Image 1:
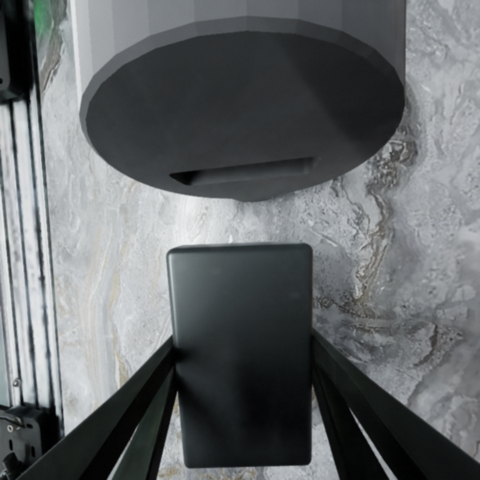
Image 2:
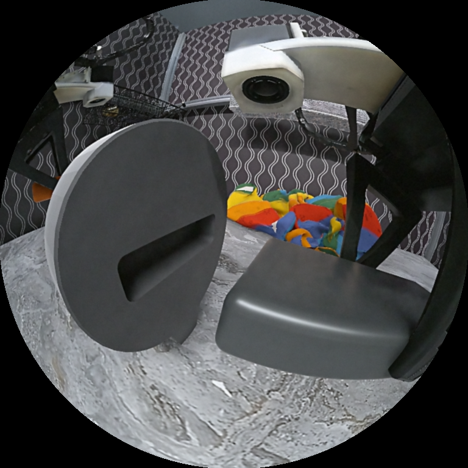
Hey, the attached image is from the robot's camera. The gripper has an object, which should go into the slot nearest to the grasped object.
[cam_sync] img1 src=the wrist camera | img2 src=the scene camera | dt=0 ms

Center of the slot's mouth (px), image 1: (240, 173)
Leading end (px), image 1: (239, 244)
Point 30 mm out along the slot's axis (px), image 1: (243, 234)
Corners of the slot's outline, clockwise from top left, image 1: (165, 174), (323, 155), (310, 173), (186, 186)
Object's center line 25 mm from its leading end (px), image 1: (240, 291)
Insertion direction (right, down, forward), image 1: [-0.03, -1.00, -0.04]
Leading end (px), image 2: (251, 271)
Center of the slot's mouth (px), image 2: (181, 247)
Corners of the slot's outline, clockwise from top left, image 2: (114, 260), (215, 212), (213, 241), (129, 305)
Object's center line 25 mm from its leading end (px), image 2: (312, 289)
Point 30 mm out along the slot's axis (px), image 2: (241, 266)
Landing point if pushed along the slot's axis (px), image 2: (178, 248)
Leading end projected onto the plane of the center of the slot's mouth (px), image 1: (236, 174)

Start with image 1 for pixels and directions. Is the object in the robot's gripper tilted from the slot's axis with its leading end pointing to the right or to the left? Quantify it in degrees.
Left, 0.3°

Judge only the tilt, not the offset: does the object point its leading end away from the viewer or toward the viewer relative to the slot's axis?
Toward

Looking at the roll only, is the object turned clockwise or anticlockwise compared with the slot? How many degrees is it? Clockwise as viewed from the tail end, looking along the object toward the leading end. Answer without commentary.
Clockwise, 10.4°

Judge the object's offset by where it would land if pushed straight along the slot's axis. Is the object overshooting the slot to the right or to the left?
left

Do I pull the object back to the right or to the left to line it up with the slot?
right

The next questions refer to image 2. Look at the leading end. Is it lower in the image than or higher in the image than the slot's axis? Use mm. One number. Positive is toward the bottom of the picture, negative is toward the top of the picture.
0.8
